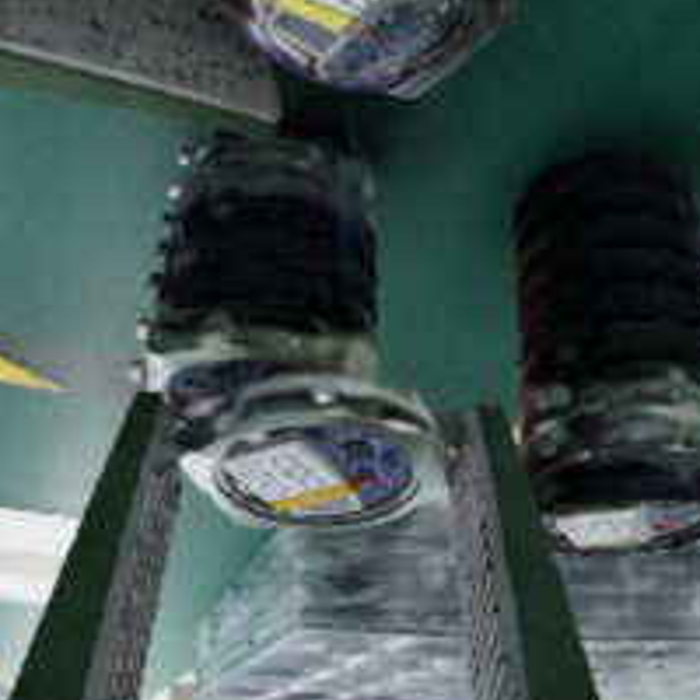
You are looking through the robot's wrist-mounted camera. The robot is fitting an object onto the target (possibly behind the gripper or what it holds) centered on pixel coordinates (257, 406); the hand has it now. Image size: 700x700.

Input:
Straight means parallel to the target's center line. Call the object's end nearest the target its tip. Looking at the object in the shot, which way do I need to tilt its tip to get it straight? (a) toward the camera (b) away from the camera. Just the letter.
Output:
a
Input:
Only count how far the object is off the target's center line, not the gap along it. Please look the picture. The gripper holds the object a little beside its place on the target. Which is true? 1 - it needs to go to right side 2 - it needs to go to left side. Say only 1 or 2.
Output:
2
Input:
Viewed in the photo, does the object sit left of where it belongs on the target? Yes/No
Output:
No
